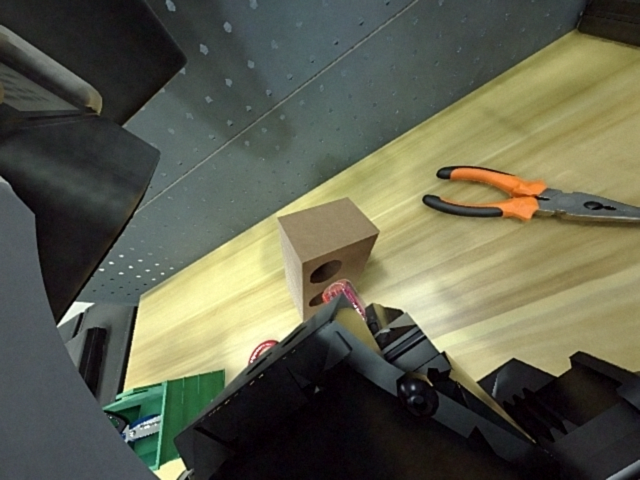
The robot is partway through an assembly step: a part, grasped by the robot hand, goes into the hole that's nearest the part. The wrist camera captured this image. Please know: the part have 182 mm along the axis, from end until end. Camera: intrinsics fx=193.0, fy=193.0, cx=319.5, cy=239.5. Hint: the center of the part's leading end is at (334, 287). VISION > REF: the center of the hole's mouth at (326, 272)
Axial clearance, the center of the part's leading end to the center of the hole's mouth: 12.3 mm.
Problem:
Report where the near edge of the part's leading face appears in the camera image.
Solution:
(331, 282)
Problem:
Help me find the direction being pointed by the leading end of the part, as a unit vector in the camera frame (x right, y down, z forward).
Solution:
[-0.47, -0.69, 0.56]
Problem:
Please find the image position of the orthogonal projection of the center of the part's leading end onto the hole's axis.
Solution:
(335, 286)
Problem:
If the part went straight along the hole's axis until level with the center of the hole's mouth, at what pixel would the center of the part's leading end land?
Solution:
(326, 273)
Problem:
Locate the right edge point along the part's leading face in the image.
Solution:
(347, 279)
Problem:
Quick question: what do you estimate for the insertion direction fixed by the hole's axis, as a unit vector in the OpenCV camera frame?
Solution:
[-0.46, -0.69, 0.55]
